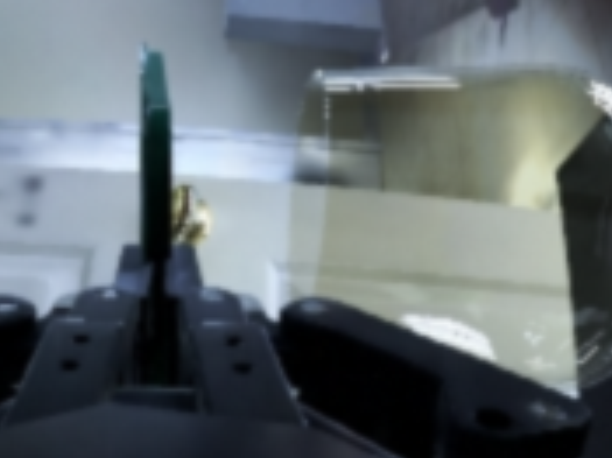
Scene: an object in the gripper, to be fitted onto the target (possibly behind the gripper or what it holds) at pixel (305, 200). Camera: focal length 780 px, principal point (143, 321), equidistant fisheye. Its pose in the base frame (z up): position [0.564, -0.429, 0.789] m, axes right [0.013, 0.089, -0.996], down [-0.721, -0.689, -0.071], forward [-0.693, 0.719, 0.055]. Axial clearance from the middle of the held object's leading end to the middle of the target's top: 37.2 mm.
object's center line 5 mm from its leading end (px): (146, 225)
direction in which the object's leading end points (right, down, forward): [1.00, -0.01, 0.01]
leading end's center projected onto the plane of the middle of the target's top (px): (299, 235)
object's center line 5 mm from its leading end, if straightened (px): (146, 224)

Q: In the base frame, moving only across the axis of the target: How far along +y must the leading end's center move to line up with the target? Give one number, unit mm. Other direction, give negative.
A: 0

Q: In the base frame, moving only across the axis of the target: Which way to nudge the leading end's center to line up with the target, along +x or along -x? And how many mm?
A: 11 mm +x

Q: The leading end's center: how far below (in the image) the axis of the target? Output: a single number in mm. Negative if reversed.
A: 9

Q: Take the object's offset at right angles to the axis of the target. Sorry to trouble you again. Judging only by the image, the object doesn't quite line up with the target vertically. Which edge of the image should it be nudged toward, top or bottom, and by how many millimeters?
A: Top, 9 mm

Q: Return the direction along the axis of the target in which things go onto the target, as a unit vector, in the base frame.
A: [0.00, 0.00, -1.00]

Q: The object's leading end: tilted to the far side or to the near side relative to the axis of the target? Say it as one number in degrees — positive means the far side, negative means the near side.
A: 4

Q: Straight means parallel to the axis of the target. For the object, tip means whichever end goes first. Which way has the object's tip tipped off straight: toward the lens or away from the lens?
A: Away from the lens, by 4°.

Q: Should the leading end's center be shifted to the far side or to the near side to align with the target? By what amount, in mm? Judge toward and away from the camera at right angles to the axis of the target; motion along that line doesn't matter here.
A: Hard to tell from this view: probably between 16 mm to the near side and 11 mm to the far side. A closer look or another angle would help.

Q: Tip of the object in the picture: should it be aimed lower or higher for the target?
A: lower

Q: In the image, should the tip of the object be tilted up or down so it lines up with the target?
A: down
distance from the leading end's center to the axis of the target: 11 mm
